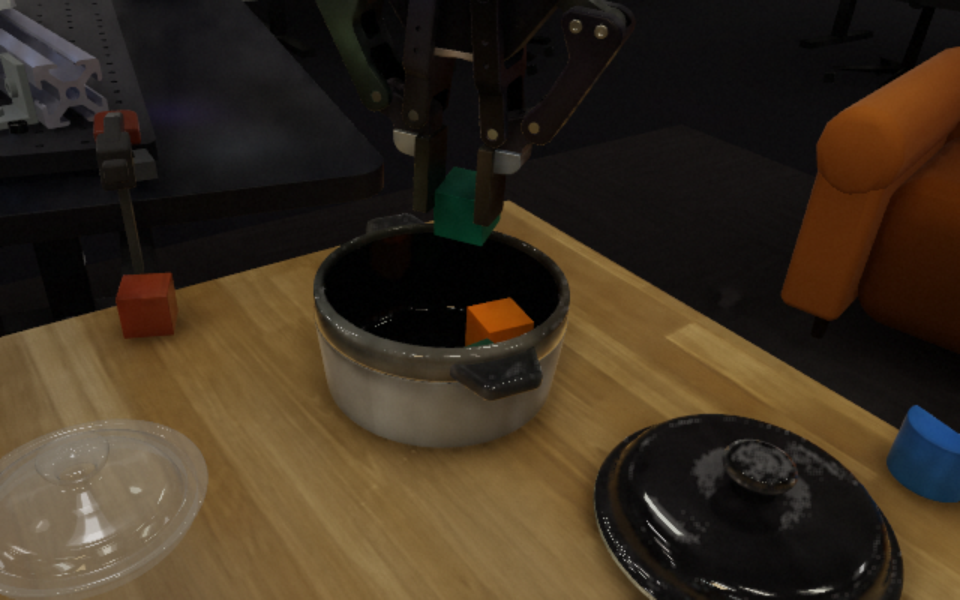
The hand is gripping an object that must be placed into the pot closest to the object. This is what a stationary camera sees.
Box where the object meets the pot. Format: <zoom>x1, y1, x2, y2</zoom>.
<zoom>270, 0, 810, 540</zoom>
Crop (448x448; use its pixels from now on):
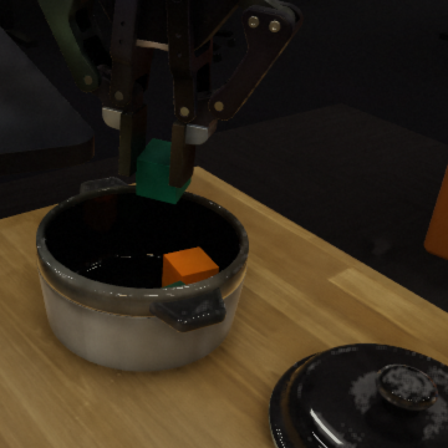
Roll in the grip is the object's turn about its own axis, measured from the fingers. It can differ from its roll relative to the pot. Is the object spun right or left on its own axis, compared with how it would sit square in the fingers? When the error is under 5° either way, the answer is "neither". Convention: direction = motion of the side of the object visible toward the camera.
neither
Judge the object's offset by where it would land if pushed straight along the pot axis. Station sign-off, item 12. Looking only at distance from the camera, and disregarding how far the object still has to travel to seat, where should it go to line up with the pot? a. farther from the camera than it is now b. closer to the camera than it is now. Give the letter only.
b
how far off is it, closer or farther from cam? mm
farther, 22 mm
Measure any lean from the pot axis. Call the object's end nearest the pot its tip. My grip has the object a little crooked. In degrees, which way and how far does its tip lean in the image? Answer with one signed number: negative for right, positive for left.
-3°
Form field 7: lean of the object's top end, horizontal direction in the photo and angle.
Left, 3°
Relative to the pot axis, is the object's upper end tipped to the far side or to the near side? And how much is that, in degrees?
8° to the near side
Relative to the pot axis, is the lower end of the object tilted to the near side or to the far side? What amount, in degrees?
8° to the far side
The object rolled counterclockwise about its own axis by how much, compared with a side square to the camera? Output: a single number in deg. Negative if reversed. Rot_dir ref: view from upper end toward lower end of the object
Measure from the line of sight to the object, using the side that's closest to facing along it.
-23
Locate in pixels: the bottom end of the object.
(164, 188)
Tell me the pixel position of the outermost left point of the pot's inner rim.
(45, 226)
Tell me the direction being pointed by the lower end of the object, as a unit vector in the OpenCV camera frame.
[-0.01, 0.77, 0.63]
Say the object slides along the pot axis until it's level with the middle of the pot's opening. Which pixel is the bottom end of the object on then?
(162, 214)
